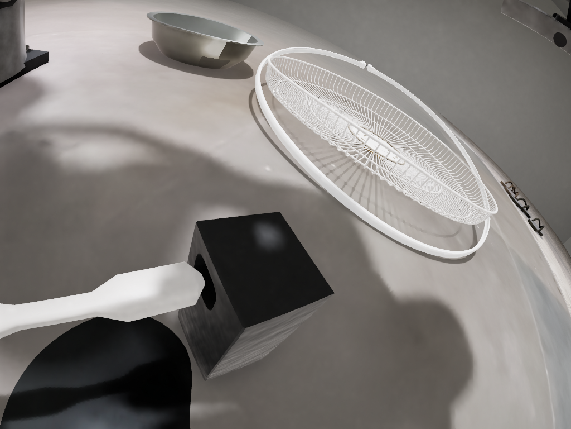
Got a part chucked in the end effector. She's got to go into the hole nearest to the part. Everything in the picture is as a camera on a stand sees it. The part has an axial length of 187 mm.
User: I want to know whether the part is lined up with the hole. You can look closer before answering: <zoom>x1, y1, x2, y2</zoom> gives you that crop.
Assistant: <zoom>110, 220, 290, 400</zoom>
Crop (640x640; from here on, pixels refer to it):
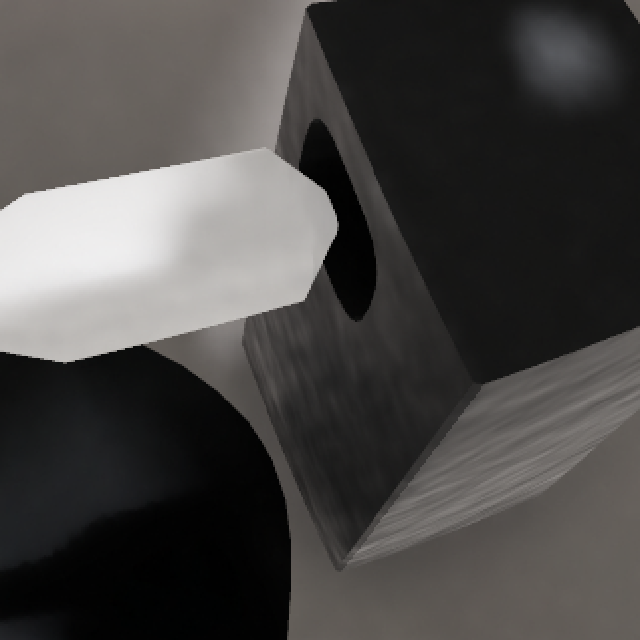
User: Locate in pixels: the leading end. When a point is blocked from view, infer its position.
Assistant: (326, 214)
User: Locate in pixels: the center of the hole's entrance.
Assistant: (334, 221)
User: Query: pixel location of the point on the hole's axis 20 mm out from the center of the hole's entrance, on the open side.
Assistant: (115, 266)
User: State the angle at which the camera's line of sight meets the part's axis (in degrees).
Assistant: 70.3
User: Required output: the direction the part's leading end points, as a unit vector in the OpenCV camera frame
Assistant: [0.75, -0.11, 0.65]
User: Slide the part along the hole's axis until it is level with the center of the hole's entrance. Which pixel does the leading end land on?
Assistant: (351, 209)
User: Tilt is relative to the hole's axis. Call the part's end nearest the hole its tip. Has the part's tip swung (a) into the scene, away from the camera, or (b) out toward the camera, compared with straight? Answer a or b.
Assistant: a
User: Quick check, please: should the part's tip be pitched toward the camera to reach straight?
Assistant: Yes
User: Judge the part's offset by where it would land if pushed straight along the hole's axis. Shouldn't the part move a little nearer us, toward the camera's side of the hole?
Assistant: No
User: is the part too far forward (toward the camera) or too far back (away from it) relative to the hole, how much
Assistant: too far forward, 6 mm
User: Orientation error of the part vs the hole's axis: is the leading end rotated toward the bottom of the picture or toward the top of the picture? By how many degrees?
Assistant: 1.7 degrees up
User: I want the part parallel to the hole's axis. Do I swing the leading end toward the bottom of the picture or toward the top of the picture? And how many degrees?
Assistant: 1.7 degrees down
